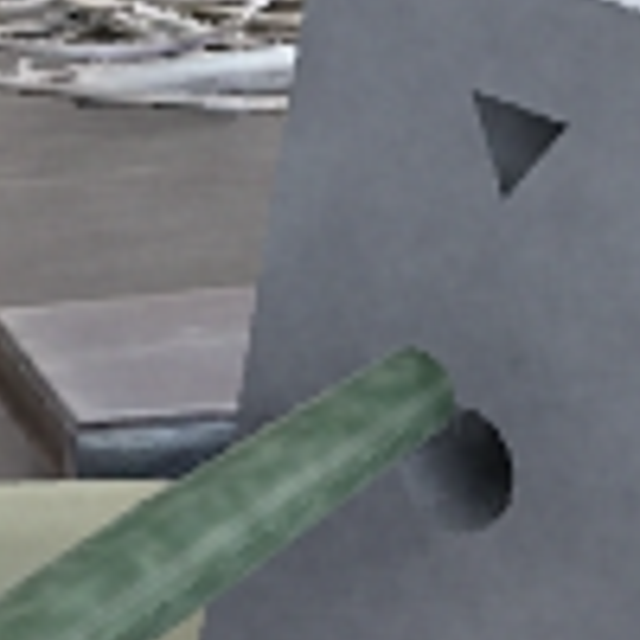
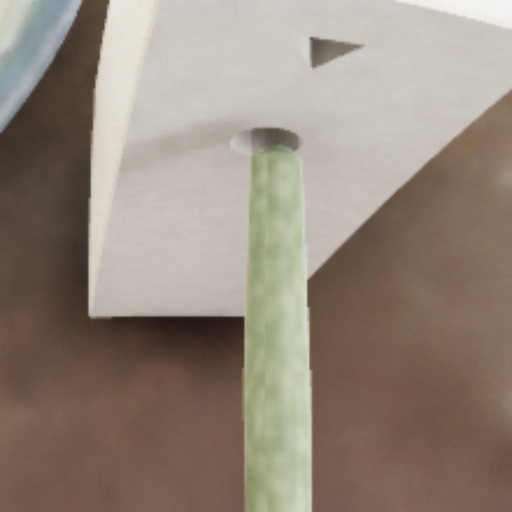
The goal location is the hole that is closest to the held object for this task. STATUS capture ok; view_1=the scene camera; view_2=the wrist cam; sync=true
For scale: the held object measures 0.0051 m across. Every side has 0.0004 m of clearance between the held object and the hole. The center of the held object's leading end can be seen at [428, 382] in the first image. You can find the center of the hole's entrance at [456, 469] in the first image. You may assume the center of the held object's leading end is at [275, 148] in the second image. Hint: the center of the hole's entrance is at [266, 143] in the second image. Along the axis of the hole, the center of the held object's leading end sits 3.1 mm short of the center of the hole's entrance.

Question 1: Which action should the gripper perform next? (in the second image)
Swing the held object's tail end 9° toward the viewer, pivoting on its leading end. Move the held object 1 mm to the left and 5 mm away from the viewer. Then guide it straight in.

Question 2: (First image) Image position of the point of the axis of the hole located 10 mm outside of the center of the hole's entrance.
[336, 518]

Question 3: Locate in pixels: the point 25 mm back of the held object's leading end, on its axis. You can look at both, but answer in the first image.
[117, 591]

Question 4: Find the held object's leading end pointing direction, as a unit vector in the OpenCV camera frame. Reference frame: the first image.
[0.48, -0.41, 0.78]

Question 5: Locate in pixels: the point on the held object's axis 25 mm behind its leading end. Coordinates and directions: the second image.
[277, 441]

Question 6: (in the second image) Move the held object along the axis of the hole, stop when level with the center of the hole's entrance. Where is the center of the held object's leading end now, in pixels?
[275, 117]

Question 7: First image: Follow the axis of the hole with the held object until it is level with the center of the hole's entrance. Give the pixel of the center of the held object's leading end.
[465, 367]

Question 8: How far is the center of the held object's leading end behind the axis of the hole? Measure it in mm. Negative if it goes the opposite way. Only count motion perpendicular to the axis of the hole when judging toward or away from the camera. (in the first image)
-2

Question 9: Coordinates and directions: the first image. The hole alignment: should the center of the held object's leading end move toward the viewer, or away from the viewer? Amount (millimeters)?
Away, 2 mm
